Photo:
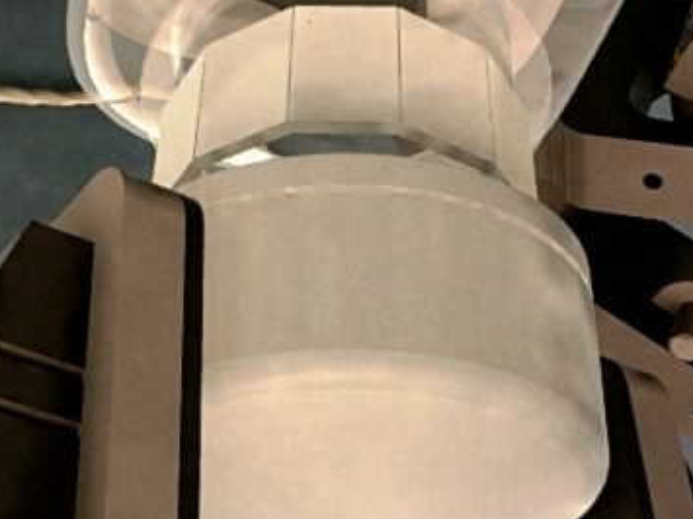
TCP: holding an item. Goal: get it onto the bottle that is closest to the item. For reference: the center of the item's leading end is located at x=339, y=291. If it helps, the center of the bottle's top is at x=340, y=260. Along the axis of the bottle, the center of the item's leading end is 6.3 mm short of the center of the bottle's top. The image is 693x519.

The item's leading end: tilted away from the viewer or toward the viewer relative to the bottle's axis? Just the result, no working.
Toward
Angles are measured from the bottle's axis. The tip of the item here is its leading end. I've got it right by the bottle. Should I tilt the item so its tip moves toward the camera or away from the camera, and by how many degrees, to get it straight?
Tip away from the camera, 10°
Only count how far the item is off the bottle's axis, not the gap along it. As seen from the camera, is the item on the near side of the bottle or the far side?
near
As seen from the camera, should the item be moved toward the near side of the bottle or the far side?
far
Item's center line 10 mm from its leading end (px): x=341, y=398
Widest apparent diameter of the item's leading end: 489 px
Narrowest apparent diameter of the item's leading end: 246 px
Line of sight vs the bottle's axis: 49°
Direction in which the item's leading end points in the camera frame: [0.05, -0.83, 0.55]
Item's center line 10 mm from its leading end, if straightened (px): x=337, y=387
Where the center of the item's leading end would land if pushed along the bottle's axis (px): x=340, y=236
